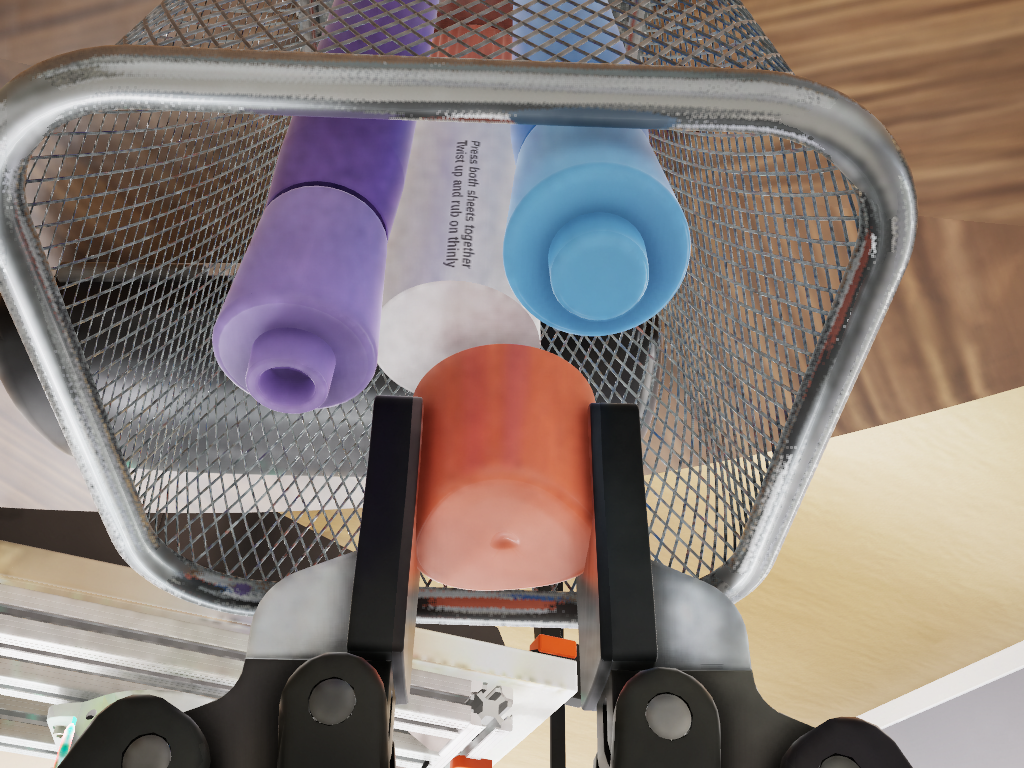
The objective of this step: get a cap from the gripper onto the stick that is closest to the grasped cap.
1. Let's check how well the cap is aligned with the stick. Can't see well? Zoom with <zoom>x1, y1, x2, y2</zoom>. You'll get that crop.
<zoom>340, 110, 850, 620</zoom>
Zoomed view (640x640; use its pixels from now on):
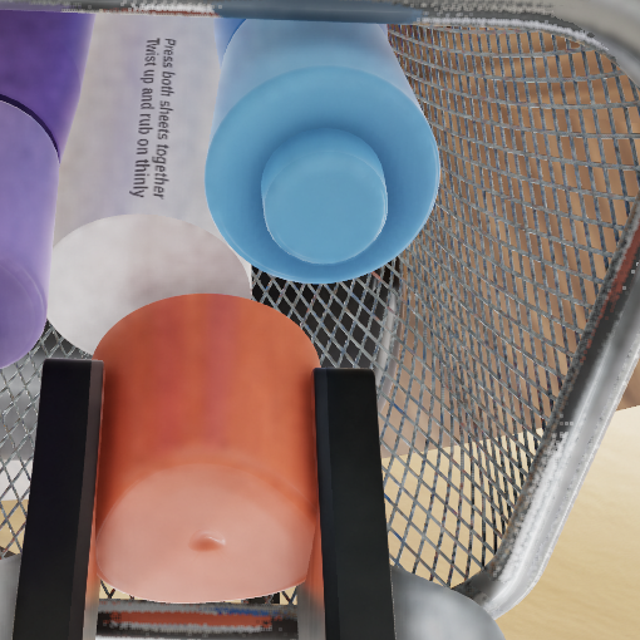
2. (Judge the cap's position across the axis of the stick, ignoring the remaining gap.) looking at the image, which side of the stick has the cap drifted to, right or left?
right
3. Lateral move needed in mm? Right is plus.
-7.9 mm
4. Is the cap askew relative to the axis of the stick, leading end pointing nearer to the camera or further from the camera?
Further
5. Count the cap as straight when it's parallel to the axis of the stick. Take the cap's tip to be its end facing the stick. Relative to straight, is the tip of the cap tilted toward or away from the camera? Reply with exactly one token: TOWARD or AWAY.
AWAY
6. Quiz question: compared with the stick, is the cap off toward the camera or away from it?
Away from it
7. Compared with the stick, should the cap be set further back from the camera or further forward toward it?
Further forward
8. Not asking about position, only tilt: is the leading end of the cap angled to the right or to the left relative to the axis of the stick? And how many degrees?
Left, 1.3 degrees
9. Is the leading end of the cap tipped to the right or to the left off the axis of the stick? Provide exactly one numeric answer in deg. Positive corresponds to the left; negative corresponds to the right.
1.3
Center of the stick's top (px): [144, 295]
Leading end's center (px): [205, 377]
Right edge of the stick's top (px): [252, 301]
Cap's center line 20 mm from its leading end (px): [206, 508]
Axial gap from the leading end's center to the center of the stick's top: 8.9 mm
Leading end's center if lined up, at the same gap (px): [140, 348]
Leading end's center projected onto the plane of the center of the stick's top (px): [206, 325]
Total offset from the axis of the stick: 9.1 mm
